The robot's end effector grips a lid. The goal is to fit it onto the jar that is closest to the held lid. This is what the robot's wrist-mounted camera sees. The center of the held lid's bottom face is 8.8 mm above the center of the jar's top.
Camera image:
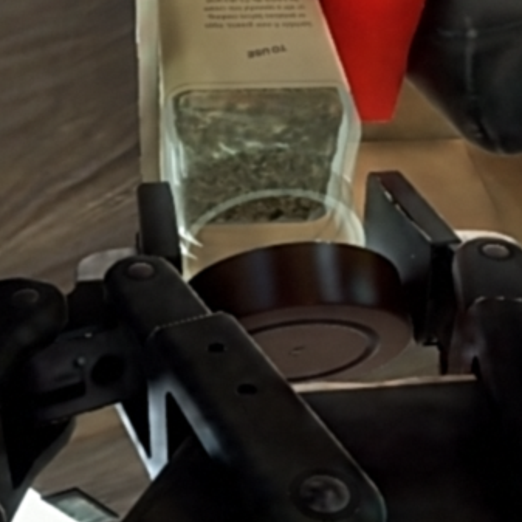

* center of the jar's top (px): [270, 255]
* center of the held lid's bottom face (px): [286, 295]
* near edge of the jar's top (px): [258, 190]
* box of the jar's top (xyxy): [179, 188, 364, 312]
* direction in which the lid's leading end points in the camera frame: [-0.05, -0.84, 0.54]
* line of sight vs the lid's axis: 64.8°
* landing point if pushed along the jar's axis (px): [279, 262]
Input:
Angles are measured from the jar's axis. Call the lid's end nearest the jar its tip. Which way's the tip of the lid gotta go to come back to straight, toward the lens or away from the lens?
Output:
Away
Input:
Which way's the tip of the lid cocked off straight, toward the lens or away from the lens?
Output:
Toward
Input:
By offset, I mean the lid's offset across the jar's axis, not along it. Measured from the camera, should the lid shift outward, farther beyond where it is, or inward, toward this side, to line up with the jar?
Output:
Inward
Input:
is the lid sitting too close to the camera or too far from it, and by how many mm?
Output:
too far from the camera, 2.8 mm
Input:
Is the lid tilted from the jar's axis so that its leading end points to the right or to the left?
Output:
right
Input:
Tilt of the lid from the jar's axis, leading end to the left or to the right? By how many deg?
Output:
1.7° right
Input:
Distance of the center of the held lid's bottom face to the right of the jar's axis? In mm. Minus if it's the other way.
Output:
1.5
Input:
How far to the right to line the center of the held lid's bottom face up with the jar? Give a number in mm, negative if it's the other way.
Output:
-1.5
